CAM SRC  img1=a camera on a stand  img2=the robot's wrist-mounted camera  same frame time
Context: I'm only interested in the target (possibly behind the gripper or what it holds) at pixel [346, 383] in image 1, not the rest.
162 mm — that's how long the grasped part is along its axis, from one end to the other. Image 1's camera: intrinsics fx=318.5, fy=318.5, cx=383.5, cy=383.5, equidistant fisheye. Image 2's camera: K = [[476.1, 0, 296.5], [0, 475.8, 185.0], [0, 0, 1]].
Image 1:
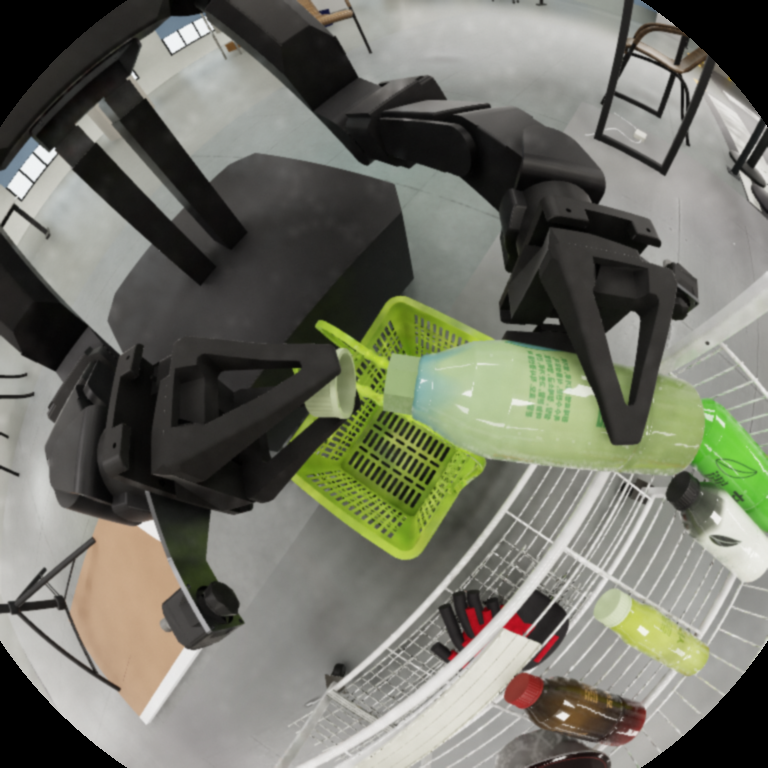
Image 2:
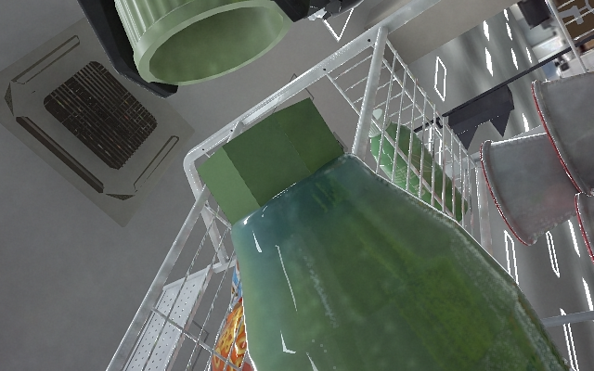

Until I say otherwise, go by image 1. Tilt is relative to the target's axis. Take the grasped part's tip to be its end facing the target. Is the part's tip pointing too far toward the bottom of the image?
No
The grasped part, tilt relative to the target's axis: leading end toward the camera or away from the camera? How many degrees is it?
toward, 3°
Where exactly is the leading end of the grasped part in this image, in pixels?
(388, 382)
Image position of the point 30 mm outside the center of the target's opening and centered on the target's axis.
(412, 382)
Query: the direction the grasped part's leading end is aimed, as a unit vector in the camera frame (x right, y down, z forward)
[-0.98, -0.15, 0.12]
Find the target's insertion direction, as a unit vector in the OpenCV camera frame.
[-0.99, 0.02, 0.17]
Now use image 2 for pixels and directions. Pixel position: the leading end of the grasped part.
(255, 135)
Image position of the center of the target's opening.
(217, 47)
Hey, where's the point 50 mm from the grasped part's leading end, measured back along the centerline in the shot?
(393, 350)
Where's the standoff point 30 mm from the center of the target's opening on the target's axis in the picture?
(277, 184)
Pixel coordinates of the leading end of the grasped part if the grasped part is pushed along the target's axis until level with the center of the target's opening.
(217, 47)
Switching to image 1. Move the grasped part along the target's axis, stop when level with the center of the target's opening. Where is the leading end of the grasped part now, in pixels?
(346, 383)
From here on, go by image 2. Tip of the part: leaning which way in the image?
Left
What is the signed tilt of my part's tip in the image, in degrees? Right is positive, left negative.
-9°
